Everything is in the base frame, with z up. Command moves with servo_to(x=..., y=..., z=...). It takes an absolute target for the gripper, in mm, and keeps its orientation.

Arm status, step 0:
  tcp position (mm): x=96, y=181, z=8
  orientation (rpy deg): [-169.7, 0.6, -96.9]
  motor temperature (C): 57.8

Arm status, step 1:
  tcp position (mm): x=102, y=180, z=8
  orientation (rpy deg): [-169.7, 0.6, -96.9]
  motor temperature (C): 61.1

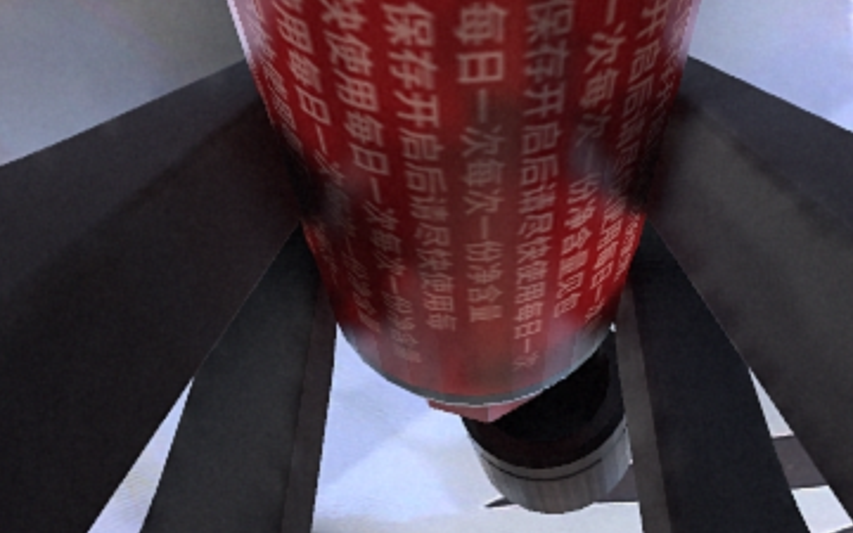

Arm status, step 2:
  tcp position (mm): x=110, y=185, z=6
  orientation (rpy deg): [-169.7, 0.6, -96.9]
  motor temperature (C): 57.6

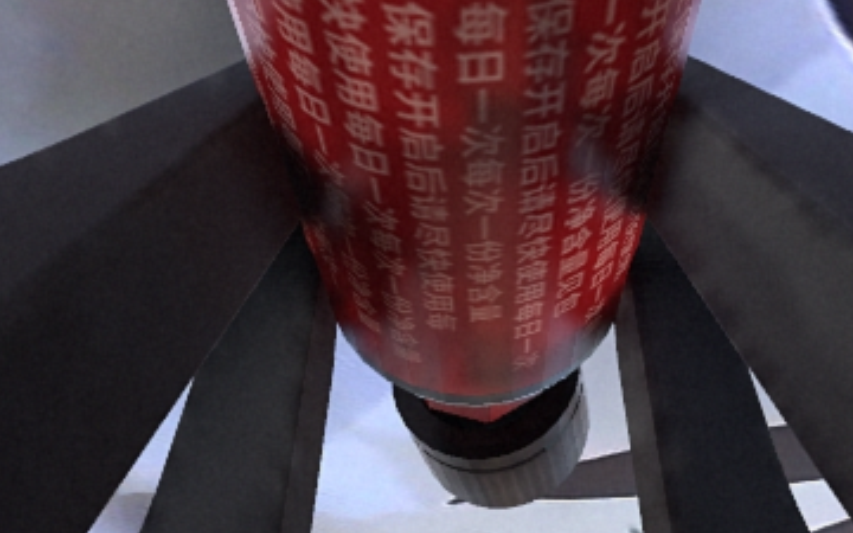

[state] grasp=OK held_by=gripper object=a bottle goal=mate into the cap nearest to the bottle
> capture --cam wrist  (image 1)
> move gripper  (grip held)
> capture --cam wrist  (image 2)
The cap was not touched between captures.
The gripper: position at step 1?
x=102, y=180, z=8

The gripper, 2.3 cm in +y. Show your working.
Now at x=110, y=185, z=6
Move by x=0, y=23, z=0
x: 110 + 0 = 110
y: 185 + 23 = 208
z: 6 + 0 = 6
=> servo_to(x=110, y=208, z=6)
